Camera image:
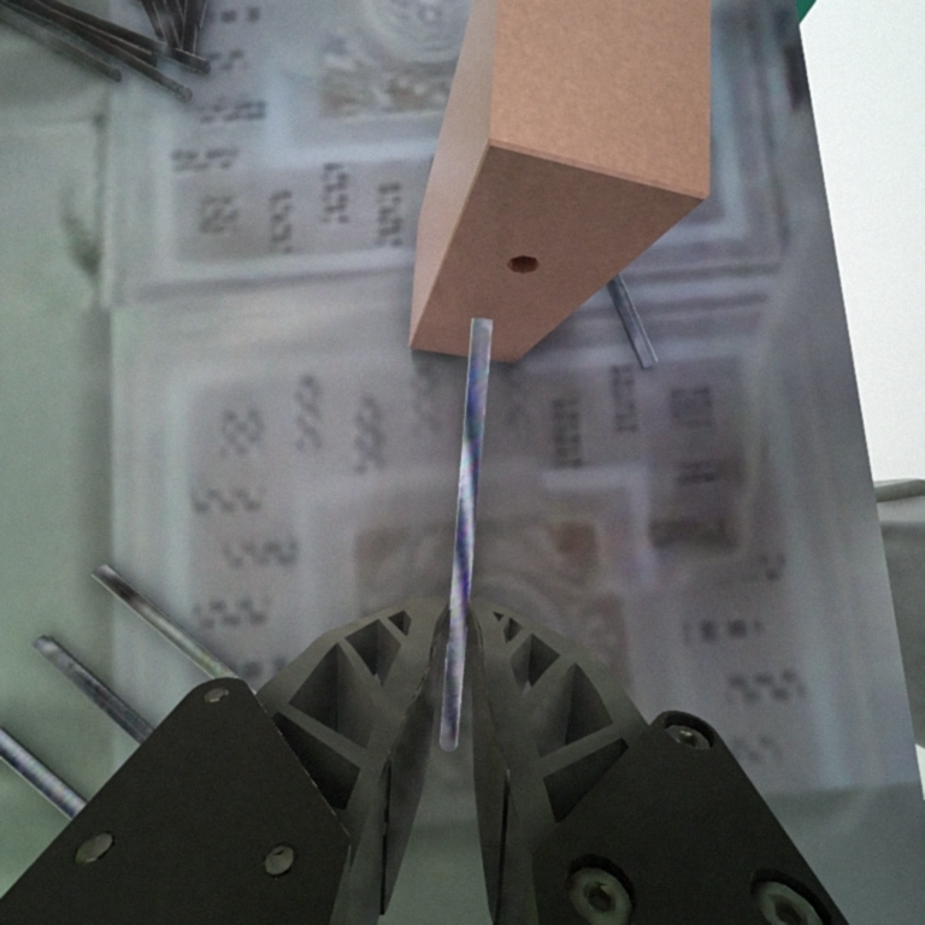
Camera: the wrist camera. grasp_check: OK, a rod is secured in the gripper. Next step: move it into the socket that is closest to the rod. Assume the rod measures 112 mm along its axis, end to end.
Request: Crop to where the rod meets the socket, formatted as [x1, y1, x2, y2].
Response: [370, 200, 630, 460]
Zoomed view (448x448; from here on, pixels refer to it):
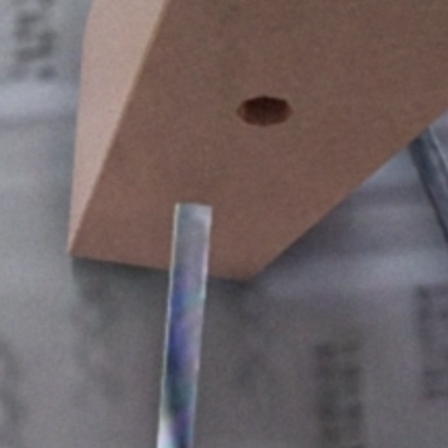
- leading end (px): (193, 205)
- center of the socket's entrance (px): (264, 111)
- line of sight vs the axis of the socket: 61 deg
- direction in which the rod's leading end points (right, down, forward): [0.07, -0.98, -0.19]
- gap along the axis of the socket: 10.1 mm
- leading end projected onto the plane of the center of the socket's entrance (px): (198, 133)

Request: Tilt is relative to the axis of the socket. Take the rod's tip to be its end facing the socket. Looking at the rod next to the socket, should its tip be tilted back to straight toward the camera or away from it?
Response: Its tip should be tilted back away from the camera.

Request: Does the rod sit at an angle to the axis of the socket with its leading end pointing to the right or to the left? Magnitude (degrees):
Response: right, 2 deg

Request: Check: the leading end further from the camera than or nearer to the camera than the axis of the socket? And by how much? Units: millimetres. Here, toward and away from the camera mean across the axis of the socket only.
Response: further, 5.7 mm

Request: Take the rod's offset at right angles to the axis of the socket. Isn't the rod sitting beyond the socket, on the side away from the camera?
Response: Yes
